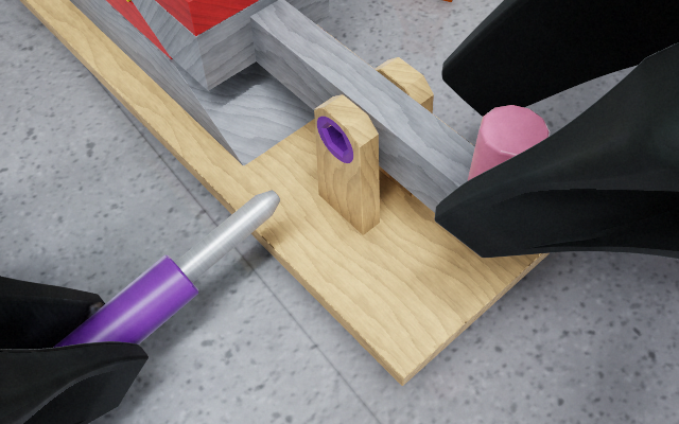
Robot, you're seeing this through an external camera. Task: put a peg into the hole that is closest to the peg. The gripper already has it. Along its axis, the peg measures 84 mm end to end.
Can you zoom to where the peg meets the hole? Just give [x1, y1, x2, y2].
[200, 80, 390, 270]
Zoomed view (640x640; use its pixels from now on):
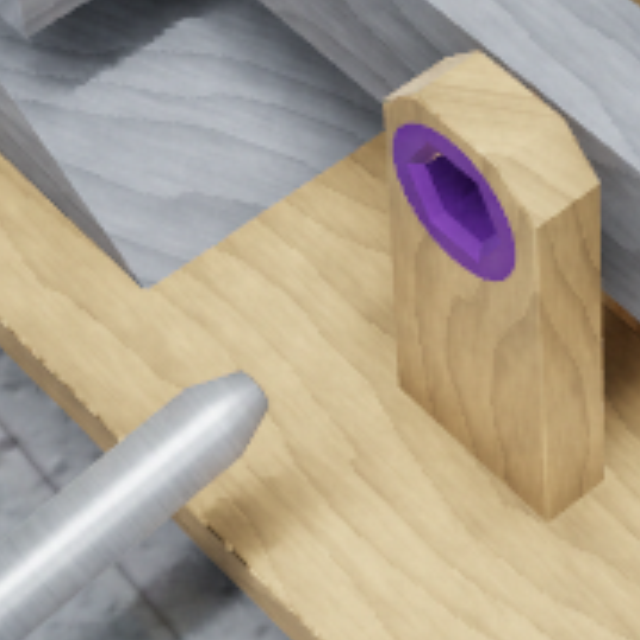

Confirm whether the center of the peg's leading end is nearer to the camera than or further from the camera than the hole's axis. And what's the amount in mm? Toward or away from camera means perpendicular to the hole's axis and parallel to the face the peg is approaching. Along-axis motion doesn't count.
further, 5.6 mm

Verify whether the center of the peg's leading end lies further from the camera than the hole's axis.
yes
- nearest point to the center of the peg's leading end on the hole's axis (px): (251, 344)
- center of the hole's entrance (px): (455, 202)
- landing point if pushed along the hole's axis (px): (456, 246)
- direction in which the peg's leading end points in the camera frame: [0.74, -0.64, 0.21]
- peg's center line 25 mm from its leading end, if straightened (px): (32, 544)

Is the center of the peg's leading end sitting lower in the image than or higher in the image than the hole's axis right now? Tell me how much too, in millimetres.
lower, 3.3 mm
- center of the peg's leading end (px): (256, 386)

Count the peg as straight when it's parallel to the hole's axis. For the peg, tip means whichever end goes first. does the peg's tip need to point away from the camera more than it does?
yes

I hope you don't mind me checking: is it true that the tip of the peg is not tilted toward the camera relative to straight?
No
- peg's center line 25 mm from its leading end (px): (41, 565)
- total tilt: 10°
